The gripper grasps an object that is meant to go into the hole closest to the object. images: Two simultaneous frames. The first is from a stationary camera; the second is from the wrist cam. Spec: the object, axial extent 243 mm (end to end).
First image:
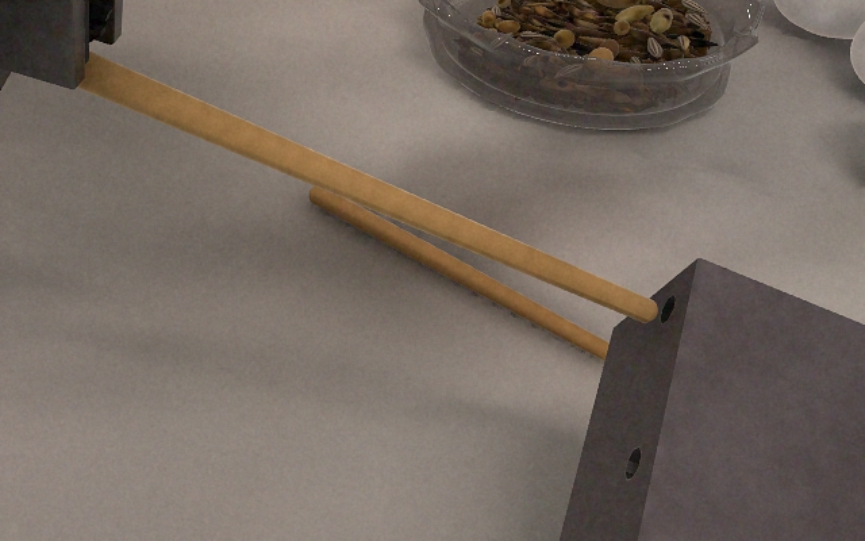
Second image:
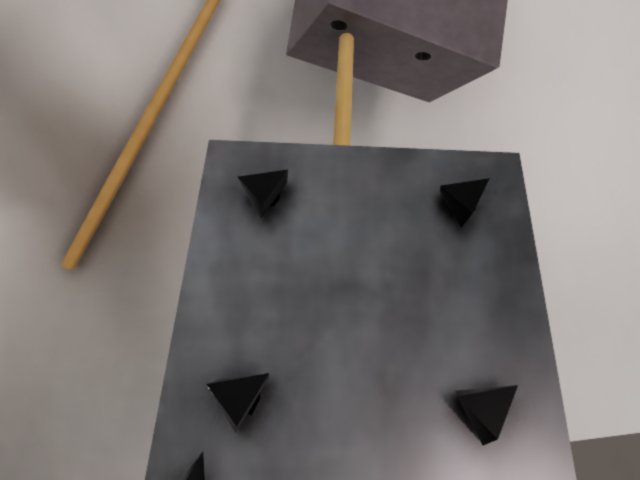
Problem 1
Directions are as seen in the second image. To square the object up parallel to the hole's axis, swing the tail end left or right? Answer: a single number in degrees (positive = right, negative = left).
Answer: -5
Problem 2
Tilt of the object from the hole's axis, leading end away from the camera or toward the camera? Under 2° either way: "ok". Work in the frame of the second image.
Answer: away
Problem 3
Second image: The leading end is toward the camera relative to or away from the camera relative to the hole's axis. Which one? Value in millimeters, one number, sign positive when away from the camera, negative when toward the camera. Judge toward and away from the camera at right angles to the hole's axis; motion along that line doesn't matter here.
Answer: 0
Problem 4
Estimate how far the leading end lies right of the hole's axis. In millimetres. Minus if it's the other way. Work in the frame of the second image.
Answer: 3
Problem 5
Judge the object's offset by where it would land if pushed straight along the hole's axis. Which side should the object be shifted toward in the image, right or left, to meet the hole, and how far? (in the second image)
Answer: Left, 3 mm
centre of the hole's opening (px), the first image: (667,309)
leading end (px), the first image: (653,314)
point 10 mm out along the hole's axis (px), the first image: (622,291)
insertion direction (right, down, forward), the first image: [0.93, 0.37, 0.05]
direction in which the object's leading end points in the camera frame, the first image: [0.91, 0.38, 0.19]
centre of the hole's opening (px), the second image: (338,25)
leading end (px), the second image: (346,35)
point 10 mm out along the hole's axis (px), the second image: (334,54)
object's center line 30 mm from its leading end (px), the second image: (342,120)
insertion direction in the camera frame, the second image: [0.15, -0.98, 0.09]
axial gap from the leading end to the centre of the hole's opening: 3 mm
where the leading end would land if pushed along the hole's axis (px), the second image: (348,26)
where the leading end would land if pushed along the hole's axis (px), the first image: (667,319)
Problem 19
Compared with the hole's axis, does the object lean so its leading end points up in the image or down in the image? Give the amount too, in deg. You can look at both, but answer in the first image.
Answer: down, 1°
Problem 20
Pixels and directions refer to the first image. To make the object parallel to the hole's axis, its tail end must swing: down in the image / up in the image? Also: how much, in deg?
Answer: down, 1°
